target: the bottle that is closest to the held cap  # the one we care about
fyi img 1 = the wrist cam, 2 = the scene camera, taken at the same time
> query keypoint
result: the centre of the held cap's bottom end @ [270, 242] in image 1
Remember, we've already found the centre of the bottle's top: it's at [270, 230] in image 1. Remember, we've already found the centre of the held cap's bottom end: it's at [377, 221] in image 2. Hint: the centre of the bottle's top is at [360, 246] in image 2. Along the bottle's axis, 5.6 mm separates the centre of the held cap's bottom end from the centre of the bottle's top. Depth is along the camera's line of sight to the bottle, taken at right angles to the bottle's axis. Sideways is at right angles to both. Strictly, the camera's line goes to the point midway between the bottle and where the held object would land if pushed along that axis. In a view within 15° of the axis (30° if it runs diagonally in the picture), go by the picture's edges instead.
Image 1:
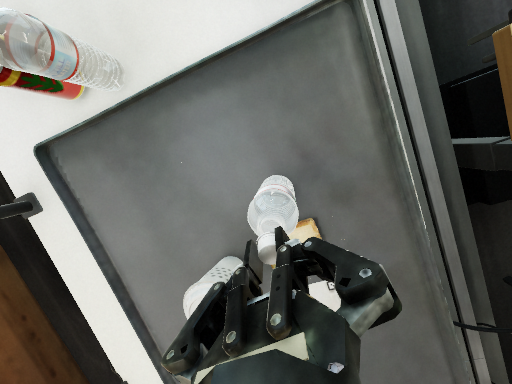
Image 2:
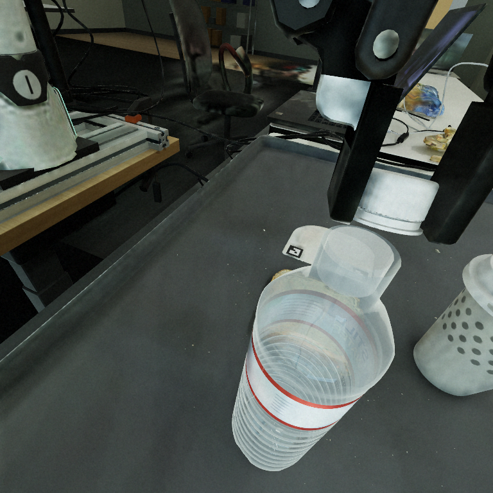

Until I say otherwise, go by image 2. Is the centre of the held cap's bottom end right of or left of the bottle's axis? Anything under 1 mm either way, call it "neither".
Right
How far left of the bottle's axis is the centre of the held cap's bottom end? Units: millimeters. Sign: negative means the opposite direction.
-1.5
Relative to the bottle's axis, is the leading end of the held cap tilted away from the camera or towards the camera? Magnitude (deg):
Towards, 18.6 deg
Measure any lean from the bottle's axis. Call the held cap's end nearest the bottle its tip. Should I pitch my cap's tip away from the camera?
Yes.
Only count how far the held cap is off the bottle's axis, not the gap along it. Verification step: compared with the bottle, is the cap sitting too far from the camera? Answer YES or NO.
YES
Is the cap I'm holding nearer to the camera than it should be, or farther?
It's farther than it should be.
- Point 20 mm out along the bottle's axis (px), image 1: [269, 239]
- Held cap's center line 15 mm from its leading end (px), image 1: [272, 253]
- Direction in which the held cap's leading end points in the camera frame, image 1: [-0.04, -0.49, 0.87]
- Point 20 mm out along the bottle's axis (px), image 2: [385, 194]
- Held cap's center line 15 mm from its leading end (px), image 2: [394, 178]
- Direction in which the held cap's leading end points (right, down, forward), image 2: [-0.19, 0.91, 0.38]
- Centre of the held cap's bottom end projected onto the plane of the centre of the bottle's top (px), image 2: [371, 234]
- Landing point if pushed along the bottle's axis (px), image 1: [270, 239]
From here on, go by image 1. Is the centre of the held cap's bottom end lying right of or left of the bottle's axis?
Right
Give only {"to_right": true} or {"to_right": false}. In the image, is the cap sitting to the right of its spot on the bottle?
{"to_right": true}
